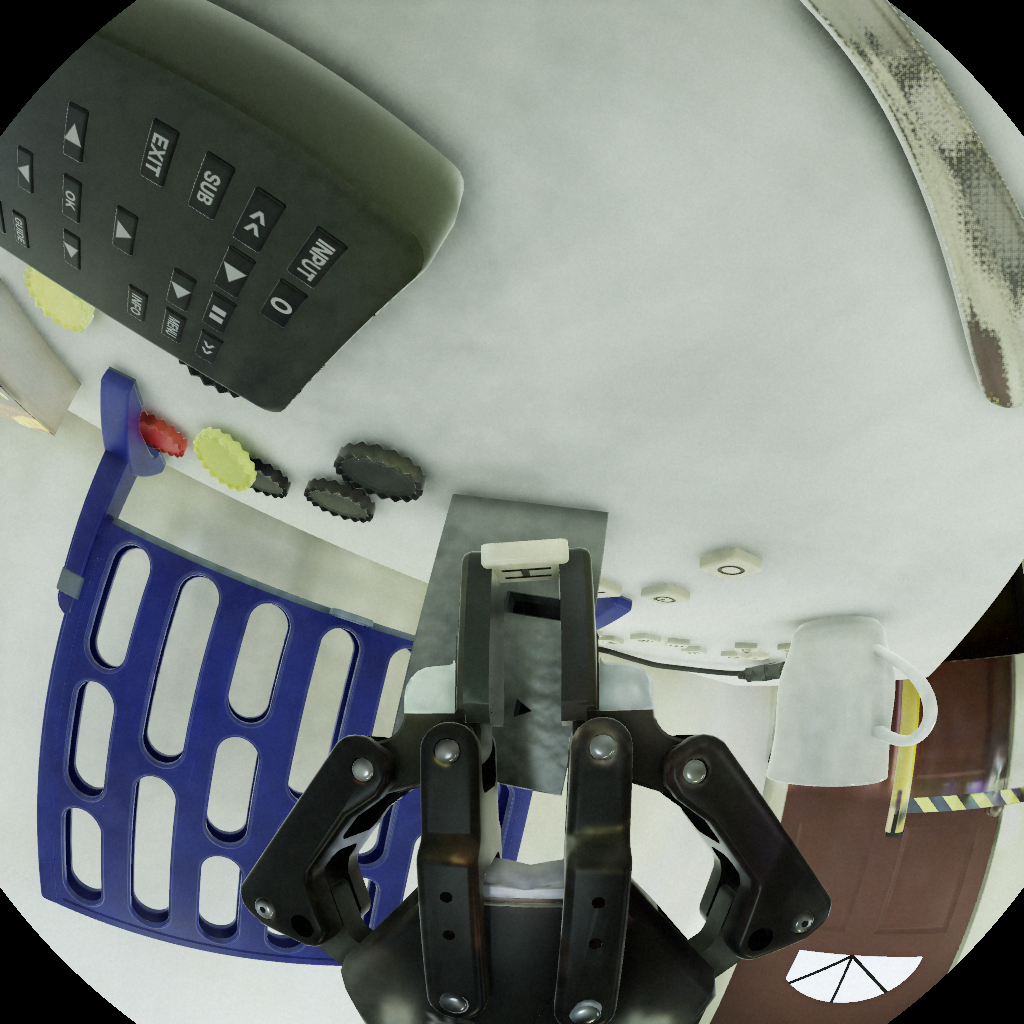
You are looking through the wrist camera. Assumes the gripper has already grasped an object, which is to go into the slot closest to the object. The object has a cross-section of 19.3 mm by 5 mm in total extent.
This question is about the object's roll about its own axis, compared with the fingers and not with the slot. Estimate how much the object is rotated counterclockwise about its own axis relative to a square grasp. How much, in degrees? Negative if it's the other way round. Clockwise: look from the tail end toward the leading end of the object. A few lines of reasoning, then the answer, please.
Across its leading end, its midline runs from [492, 574] to [566, 570]
Square in the fingers, that would run from [492, 573] to [566, 571]
So it's rolled about 2° counterclockwise
Final answer: 2
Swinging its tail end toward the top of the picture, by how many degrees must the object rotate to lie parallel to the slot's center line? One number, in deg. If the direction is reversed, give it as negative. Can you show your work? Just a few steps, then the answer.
Leading end at [529, 572]
10 mm back along its center line: [526, 562]
If it were straight, that would be at [524, 560]
The difference has a component of 2.4 px toward the bottom of the picture
At about 4.02 px/mm, that's 2.4 / 4.02 = 0.6 mm
Its tail end leans asin(0.6 / 10) = 3° that way, so its leading end points toward the top of the picture
Final answer: 3
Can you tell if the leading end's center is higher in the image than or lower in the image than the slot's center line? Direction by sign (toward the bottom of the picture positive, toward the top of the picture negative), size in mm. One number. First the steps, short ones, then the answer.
Leading end at [529, 572], slot at [540, 606]
Gap along the axis ≈ 26.7 mm
Pushed straight in, it lands at [538, 597]
Its miss has a component of 9.6 px toward the top of the picture
Scale that way ≈ 3.09 px/mm
Offset = 9.6 / 3.09 = 3.1 mm
Final answer: -3.1
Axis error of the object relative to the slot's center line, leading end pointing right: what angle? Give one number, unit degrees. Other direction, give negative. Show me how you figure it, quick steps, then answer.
Leading end at [529, 572]
10 mm back along its center line: [526, 562]
If it were straight, that would be at [524, 560]
The difference has a component of 1.8 px right
At about 4.23 px/mm, that's 1.8 / 4.23 = 0.4 mm
Its tail end leans asin(0.4 / 10) = 2° that way, so its leading end points left
Final answer: -2
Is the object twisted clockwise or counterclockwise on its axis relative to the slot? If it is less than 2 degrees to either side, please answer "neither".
counterclockwise
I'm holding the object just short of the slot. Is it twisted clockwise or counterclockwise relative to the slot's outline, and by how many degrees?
Counterclockwise, 13 degrees.
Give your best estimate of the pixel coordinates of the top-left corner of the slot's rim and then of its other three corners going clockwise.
[510, 591], [574, 601], [571, 621], [506, 611]
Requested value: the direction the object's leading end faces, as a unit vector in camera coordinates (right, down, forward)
[0.10, 0.37, 0.93]
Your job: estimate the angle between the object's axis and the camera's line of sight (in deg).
14 degrees
